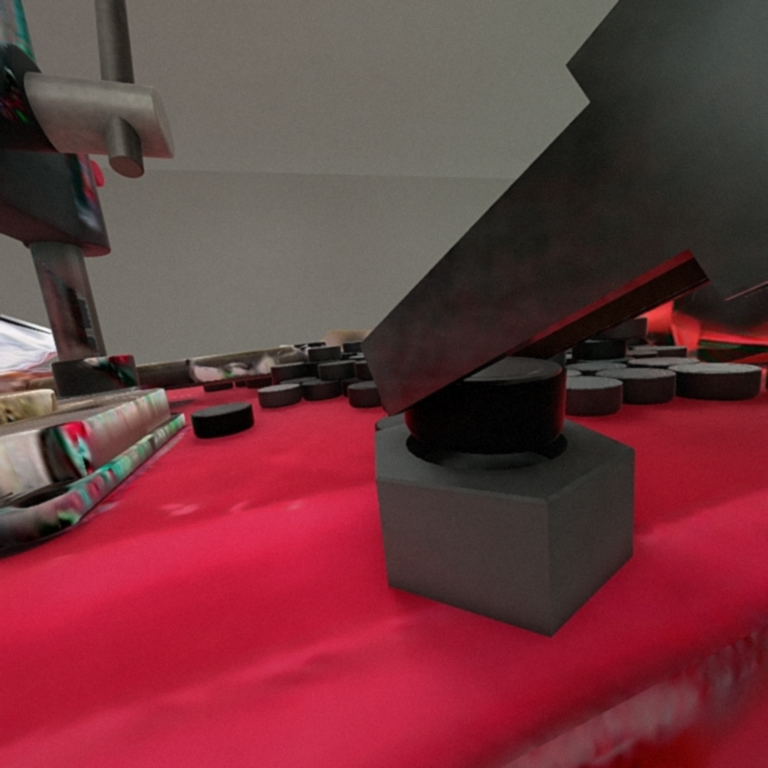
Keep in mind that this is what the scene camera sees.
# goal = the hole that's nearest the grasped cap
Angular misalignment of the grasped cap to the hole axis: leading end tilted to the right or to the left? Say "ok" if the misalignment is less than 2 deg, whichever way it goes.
Left
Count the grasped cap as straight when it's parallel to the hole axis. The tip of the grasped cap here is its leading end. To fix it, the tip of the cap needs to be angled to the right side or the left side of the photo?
It needs to be angled to the right side.
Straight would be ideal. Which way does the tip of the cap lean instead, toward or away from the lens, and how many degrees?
Away from the lens, 2°
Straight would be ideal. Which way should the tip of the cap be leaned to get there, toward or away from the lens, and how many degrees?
Toward the lens, 2°
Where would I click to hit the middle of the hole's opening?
(480, 437)
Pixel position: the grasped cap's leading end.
(479, 424)
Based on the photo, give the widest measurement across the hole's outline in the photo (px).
161
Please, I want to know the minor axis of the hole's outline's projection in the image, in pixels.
53
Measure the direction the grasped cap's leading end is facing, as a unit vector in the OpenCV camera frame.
[0.06, 0.98, 0.20]
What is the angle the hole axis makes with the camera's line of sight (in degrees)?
71
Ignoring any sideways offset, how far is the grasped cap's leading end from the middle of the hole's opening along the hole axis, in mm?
3.2 mm
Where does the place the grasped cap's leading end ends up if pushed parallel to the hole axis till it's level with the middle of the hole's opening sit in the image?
(479, 437)
